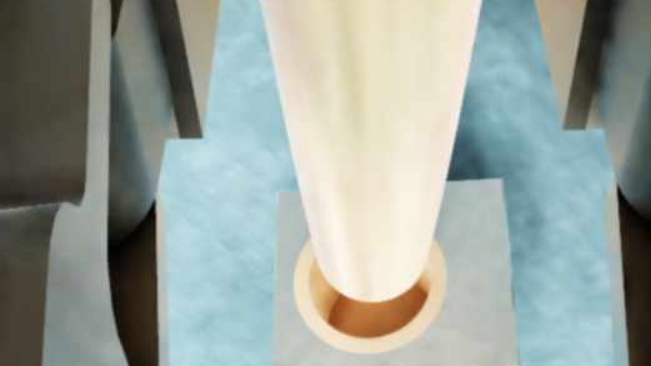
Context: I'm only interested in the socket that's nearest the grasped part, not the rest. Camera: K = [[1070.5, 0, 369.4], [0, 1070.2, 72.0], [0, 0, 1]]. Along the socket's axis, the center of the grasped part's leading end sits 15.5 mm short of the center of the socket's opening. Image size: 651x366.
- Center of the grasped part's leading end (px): (372, 246)
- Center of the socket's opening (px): (369, 278)
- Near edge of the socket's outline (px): (384, 336)
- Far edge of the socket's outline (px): (355, 224)
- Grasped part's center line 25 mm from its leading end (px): (372, 210)
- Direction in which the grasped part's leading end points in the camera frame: [0.00, 0.41, 0.91]
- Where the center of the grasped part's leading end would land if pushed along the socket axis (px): (379, 275)
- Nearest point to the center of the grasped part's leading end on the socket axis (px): (361, 249)

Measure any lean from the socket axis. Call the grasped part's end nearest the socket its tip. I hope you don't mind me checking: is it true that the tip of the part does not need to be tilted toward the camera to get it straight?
No

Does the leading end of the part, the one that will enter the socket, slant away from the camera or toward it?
away

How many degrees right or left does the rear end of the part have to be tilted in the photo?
3.6° left.

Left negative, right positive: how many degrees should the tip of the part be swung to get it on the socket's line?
3.6°
